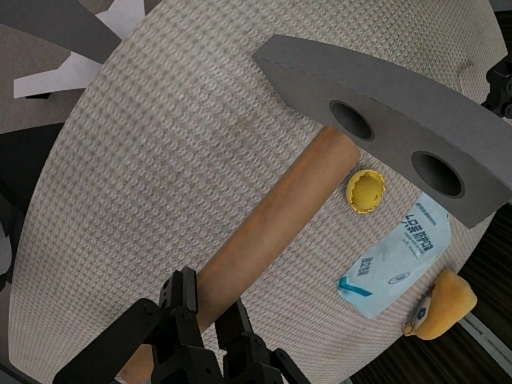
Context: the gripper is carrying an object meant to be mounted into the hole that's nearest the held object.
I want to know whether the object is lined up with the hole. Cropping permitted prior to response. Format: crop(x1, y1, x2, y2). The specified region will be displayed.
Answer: crop(210, 90, 420, 300)
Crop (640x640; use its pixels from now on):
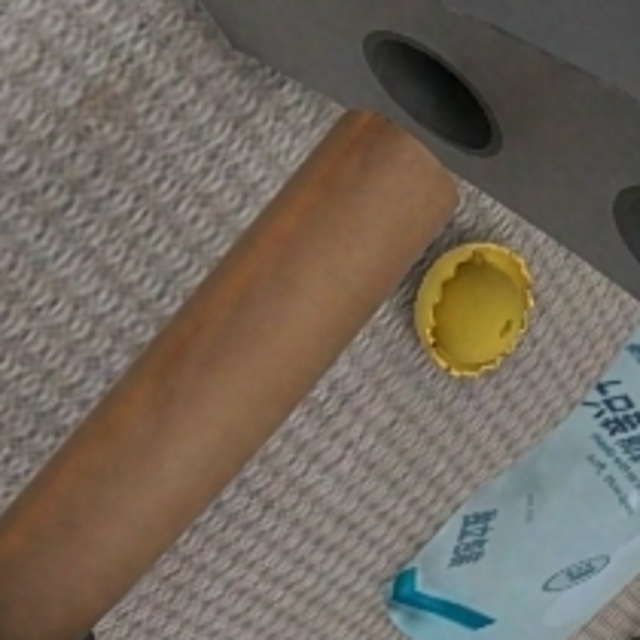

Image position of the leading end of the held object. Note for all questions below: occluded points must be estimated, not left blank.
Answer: x=400, y=159

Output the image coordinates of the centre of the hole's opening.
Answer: x=431, y=95

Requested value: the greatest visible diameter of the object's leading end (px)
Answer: 148 px

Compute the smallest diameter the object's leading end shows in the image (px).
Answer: 48 px

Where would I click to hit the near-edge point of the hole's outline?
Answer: x=450, y=71

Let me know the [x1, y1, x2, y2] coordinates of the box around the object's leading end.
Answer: [342, 107, 460, 209]

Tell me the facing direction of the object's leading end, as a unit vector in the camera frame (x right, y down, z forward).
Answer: [0.64, -0.76, -0.06]

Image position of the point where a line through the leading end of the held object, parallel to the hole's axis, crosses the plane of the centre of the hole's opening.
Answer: x=443, y=110

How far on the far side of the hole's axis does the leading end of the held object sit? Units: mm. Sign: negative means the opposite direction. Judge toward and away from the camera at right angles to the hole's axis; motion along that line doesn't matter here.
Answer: 1.5

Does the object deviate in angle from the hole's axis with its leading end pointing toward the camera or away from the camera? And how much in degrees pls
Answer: away, 2°

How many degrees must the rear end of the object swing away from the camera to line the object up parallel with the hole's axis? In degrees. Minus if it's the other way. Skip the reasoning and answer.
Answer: 2

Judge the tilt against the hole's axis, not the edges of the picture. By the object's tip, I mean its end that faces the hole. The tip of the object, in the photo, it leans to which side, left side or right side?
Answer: left

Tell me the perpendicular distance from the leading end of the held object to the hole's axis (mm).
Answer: 3.8 mm
